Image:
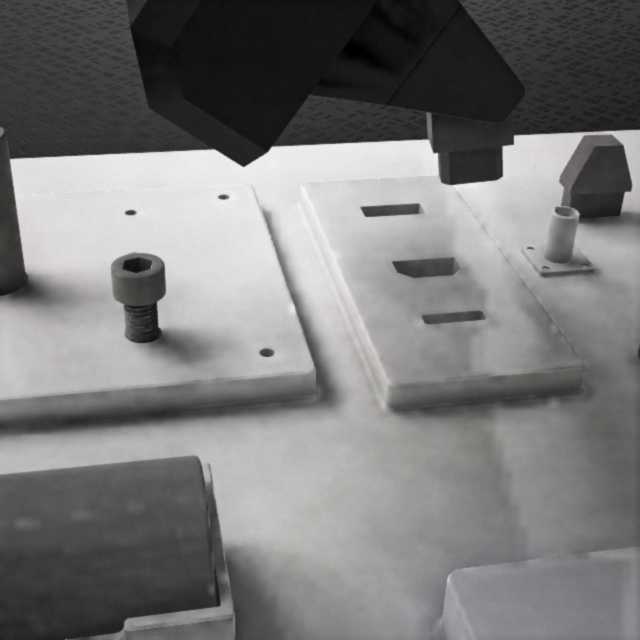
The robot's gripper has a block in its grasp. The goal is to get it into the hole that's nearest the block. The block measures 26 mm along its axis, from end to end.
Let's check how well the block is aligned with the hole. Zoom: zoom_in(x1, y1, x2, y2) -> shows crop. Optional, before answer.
zoom_in(310, 90, 560, 340)
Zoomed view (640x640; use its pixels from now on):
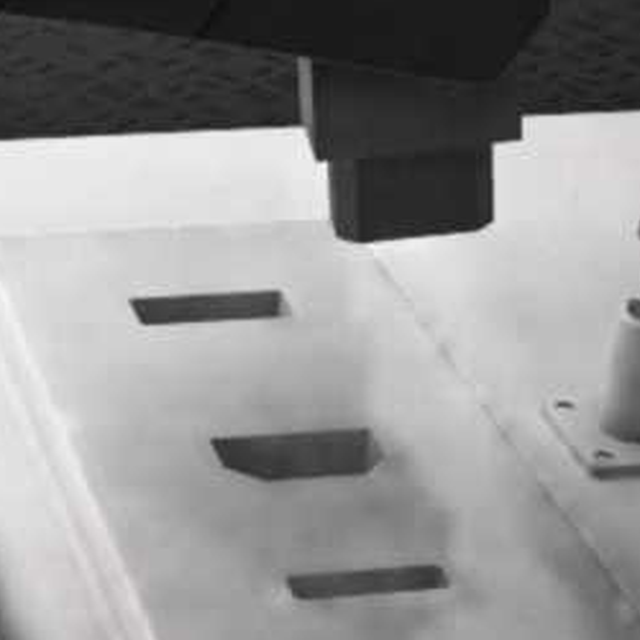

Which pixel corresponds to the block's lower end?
(412, 222)

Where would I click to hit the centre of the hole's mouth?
(302, 454)

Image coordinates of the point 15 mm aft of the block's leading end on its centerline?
(408, 86)

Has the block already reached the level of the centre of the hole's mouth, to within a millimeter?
No

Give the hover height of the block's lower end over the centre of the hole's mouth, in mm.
27.9 mm

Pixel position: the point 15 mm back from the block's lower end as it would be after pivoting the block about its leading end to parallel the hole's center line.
(428, 86)

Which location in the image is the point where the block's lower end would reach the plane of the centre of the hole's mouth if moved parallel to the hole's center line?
(385, 456)

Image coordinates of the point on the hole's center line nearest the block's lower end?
(325, 219)

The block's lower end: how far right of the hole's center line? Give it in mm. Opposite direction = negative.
9.0

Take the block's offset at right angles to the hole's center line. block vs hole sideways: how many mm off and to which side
9.0 mm, right

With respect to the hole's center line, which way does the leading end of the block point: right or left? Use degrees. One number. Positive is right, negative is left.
8

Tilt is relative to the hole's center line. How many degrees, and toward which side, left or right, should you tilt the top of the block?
8 degrees, right
